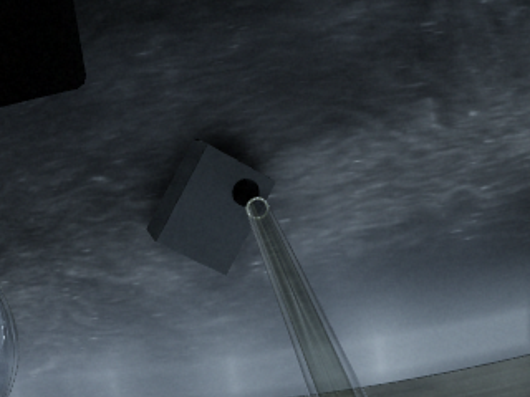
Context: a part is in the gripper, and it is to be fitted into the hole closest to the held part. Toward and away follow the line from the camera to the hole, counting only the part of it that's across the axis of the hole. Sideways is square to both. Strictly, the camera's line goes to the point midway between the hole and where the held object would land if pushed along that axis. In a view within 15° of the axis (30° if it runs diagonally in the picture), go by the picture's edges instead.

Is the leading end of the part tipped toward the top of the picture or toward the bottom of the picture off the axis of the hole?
Up
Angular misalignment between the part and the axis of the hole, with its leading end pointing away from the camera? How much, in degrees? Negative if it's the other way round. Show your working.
Leading end at (257, 208)
50 mm back along its center line: (273, 244)
If it were straight, that would be at (303, 232)
The difference has a component of 19.6 px nearer to the camera
At about 2.58 px/mm, that's 19.6 / 2.58 = 7.6 mm
Its back end leans asin(7.6 / 50) = 9° that way, so its leading end points further from the camera
So: 9
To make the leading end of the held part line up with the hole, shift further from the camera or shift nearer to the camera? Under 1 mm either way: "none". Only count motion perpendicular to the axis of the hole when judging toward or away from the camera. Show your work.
Leading end at (257, 208), hole at (245, 192)
Gap along the axis ≈ 2.3 mm
Pushed straight in, it lands at (255, 207)
Its miss has a component of 15.4 px further from the camera
Scale that way ≈ 2.17 px/mm
Offset = 15.4 / 2.17 = 7.1 mm
So: Nearer
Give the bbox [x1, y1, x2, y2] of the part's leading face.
[245, 196, 269, 220]
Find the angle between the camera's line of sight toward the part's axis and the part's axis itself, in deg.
16
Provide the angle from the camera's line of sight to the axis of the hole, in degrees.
19
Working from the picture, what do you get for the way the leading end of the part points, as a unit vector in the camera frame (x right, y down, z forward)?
[-0.03, -0.24, 0.97]
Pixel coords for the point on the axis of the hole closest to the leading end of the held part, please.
(247, 193)
